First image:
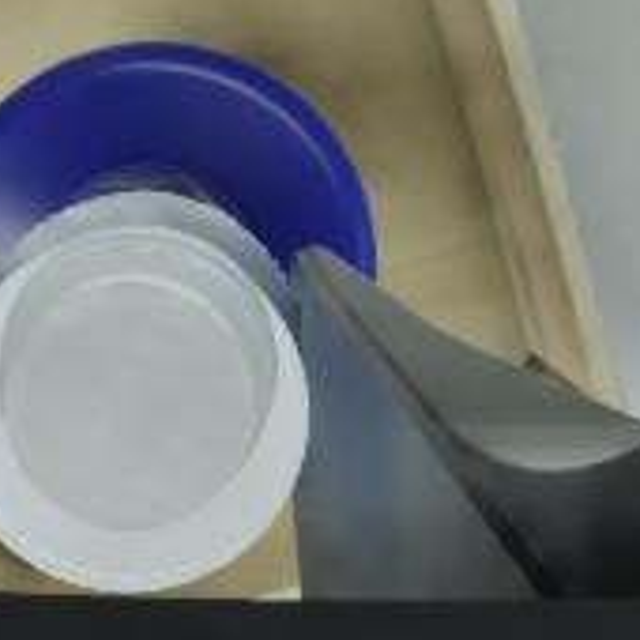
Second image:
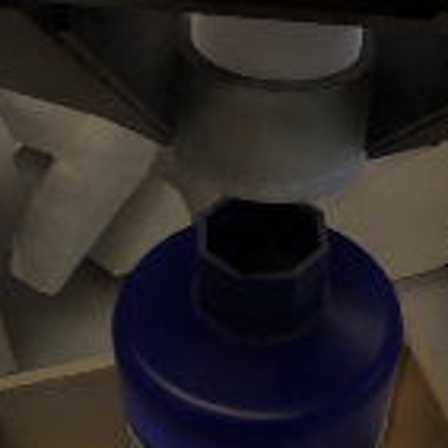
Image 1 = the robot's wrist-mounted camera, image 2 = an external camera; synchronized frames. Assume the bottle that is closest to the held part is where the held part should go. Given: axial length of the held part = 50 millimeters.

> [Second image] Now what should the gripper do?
Swing the held part's back end 4.2° to the near side, pivoting on its leading end. Move the held part 3 mm to the far side. Then push it straight on.

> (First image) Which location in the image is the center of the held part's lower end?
(142, 347)

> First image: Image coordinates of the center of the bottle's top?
(145, 288)

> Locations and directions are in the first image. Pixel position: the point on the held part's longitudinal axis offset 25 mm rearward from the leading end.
(135, 375)

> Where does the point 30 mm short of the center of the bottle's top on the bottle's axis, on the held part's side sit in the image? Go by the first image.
(130, 331)

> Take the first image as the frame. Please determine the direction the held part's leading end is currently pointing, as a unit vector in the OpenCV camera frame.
[0.03, 0.01, 1.00]

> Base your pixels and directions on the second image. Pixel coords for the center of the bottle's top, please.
(262, 231)

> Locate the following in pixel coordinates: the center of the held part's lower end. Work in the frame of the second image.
(270, 144)

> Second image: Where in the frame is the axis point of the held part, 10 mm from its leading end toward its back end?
(274, 83)

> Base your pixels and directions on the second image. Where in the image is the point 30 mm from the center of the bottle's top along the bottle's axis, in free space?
(268, 73)

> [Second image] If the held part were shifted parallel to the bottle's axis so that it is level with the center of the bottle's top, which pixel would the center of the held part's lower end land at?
(265, 244)

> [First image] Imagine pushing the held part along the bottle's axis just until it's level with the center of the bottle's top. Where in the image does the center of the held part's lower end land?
(150, 317)

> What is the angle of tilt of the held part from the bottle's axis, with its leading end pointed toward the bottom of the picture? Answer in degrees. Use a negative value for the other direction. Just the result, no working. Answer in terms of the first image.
4.2

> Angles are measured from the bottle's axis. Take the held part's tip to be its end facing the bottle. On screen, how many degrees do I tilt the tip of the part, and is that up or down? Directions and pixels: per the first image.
4.2°, up
